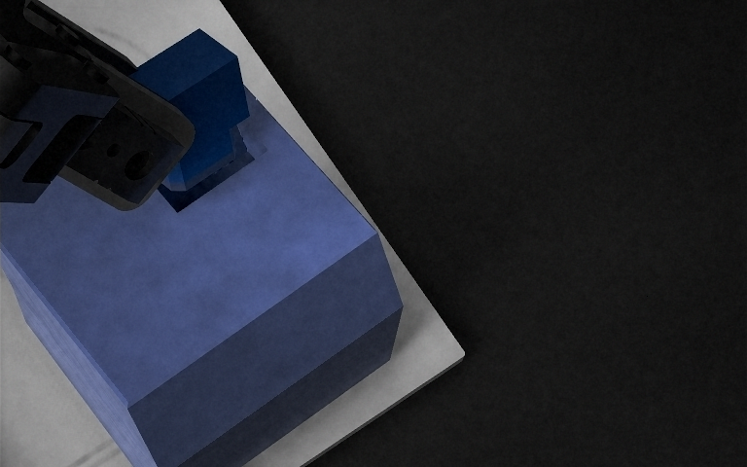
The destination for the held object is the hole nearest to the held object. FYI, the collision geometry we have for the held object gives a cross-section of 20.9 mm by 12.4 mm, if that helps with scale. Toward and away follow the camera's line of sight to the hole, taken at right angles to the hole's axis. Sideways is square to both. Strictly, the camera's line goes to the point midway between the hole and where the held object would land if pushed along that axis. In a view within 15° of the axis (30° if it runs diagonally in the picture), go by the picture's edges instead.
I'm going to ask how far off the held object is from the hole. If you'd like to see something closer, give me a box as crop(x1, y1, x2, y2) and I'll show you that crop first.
crop(70, 10, 370, 310)
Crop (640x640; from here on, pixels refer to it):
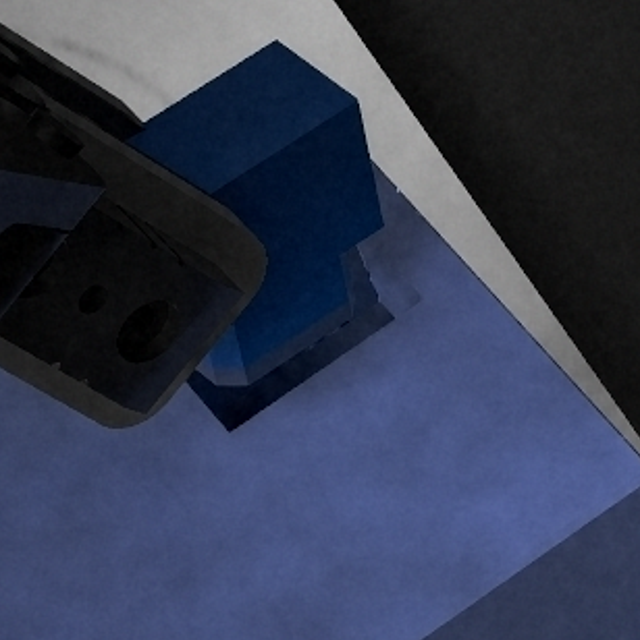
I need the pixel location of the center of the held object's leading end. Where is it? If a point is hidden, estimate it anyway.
(273, 330)
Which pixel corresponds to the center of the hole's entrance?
(287, 320)
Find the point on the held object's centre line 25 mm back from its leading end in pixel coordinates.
(229, 133)
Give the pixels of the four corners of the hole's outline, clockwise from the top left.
(151, 341), (343, 210), (424, 299), (229, 433)
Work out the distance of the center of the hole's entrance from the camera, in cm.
61.4 cm
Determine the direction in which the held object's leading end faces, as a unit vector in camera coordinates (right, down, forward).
[0.12, 0.70, 0.70]
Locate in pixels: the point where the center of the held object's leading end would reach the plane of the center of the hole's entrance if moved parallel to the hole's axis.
(286, 359)
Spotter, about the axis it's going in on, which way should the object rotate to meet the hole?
Clockwise
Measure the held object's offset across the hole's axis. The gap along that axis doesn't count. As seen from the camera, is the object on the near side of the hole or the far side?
near
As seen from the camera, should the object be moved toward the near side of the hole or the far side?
far
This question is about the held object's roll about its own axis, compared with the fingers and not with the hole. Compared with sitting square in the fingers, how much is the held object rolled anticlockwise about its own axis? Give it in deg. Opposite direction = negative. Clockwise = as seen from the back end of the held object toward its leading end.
+7
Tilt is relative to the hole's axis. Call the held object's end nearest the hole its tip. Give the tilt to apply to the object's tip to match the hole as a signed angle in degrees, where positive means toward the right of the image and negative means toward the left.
+7°
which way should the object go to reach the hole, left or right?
right
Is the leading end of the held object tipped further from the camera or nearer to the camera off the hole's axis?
Nearer
